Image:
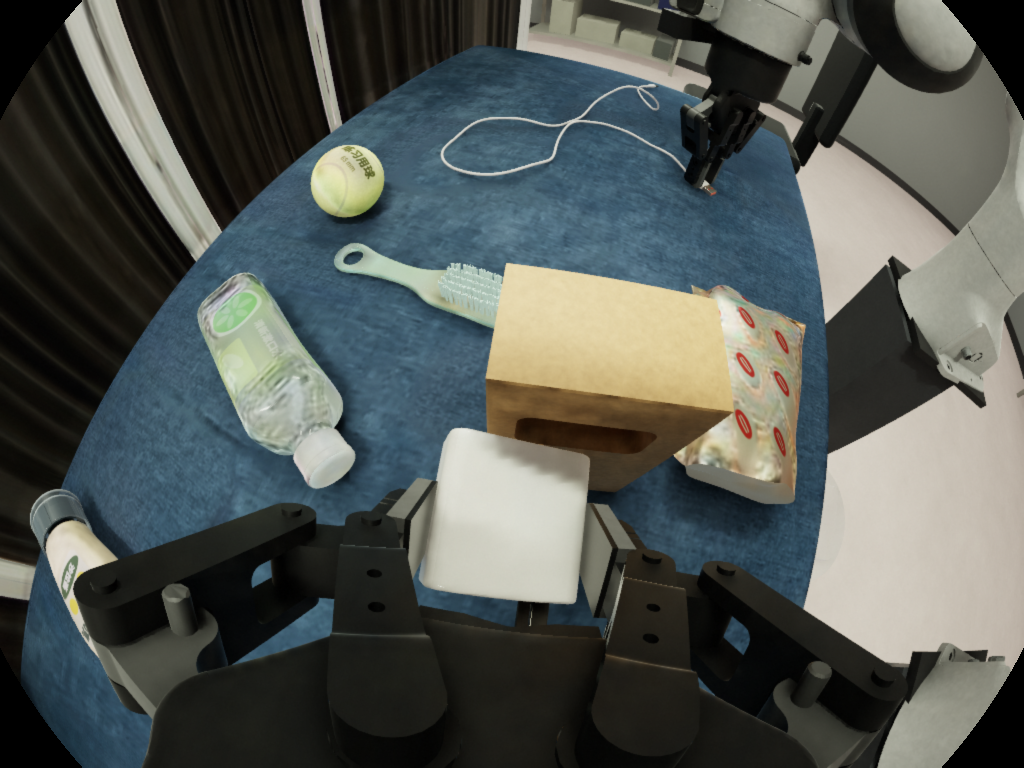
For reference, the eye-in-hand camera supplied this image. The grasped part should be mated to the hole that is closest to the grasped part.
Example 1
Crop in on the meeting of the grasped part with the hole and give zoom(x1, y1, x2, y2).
zoom(170, 238, 700, 768)
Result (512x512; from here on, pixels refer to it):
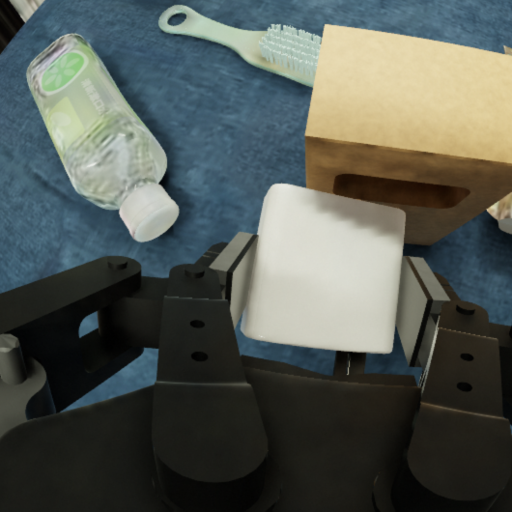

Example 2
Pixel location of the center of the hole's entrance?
(399, 193)

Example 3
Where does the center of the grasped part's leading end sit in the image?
(334, 205)

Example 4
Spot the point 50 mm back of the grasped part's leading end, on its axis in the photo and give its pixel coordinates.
(314, 342)

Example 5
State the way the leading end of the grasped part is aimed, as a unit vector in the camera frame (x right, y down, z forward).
[0.13, -0.89, 0.43]

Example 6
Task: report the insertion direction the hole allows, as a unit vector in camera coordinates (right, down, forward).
[0.12, -0.89, 0.43]

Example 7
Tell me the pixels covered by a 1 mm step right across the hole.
2.6

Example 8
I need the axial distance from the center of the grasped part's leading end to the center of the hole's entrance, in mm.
8.0 mm

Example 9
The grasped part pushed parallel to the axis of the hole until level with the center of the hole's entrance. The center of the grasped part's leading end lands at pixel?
(336, 184)

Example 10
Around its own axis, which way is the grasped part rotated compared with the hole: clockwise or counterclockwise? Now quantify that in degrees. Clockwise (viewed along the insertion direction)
Clockwise, 15°

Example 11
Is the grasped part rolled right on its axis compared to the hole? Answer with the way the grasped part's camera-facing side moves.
Yes

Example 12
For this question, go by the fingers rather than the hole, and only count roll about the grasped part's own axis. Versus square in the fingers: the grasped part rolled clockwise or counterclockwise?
Clockwise

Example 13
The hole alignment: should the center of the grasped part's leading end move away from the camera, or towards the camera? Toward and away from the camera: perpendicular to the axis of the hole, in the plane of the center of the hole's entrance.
Away

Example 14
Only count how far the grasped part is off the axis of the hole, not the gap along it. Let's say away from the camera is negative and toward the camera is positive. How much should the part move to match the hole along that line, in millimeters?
-3.0 mm

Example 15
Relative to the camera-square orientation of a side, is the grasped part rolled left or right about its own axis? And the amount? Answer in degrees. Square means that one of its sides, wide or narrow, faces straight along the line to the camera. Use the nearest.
Right, 16°
